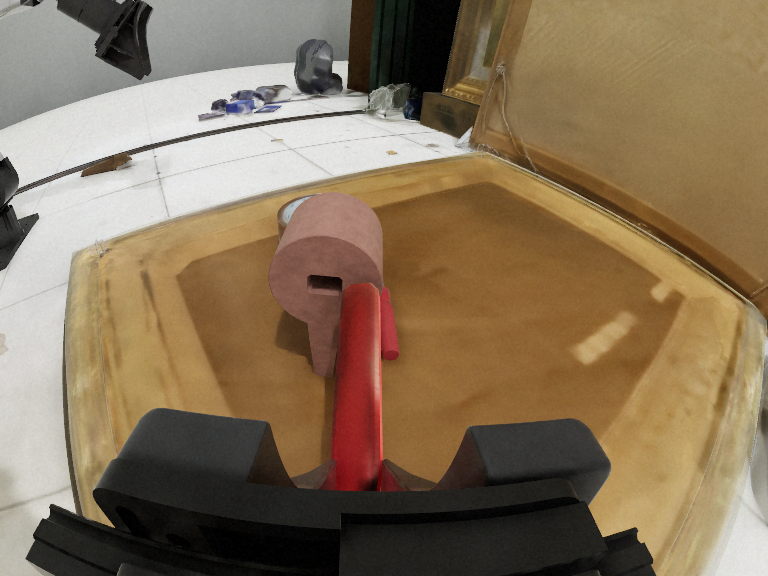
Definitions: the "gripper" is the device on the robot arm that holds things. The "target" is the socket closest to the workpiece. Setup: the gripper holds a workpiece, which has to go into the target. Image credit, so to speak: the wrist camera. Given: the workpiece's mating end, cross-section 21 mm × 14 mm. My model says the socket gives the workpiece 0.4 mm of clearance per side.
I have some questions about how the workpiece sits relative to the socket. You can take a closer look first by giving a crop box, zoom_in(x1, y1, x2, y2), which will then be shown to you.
zoom_in(260, 200, 450, 390)
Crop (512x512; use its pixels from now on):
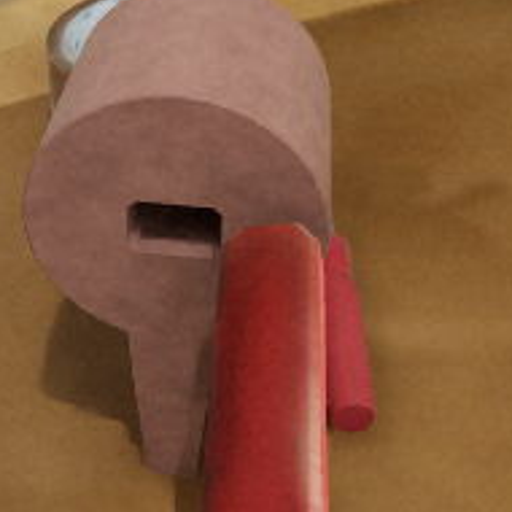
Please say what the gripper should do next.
Swing the workpiece's back end 7 deg toward the camera, pivoting on its leading end. Roll it 12 deg clockwise, as seen from its back end. Move the workpiece 22 mm left and 8 mm away from the camera. Then slide it straight in.
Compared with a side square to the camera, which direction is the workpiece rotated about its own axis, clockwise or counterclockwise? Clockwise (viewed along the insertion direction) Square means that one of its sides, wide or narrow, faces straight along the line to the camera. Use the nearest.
counterclockwise
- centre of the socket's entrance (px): (174, 230)
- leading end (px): (274, 241)
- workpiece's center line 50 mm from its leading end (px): (265, 434)
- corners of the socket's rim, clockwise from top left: (127, 200), (223, 208), (219, 259), (127, 251)
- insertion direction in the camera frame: [-0.01, -0.62, 0.79]
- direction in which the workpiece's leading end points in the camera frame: [-0.01, -0.70, 0.71]
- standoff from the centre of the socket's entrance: 10 mm
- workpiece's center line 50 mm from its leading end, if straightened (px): (263, 415)
